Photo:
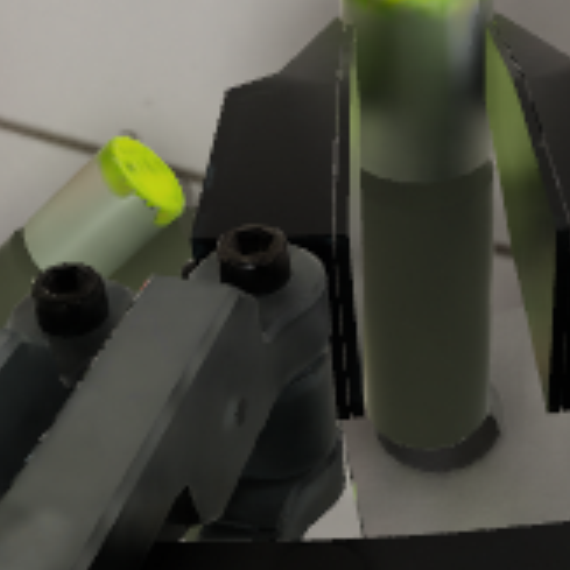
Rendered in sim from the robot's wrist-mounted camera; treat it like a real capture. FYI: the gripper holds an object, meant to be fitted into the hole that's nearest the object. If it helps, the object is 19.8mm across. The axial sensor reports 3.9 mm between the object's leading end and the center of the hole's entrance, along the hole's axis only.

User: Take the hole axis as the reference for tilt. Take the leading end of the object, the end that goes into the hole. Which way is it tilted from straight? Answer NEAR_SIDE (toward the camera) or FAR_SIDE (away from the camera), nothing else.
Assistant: NEAR_SIDE
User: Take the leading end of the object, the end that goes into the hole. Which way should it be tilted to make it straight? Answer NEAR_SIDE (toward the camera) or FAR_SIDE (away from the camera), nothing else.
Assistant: FAR_SIDE
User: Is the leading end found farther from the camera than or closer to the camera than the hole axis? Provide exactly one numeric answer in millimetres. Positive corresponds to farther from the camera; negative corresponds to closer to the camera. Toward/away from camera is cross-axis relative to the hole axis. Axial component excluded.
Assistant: -1.3
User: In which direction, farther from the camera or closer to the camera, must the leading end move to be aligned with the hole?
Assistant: Farther
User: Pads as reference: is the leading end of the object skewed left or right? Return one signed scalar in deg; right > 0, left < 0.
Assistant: 0
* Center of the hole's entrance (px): (437, 414)
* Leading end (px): (428, 410)
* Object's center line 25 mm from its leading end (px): (425, 292)
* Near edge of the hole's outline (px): (439, 473)
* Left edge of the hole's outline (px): (371, 416)
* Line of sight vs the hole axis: 27°
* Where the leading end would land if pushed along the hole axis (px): (428, 421)
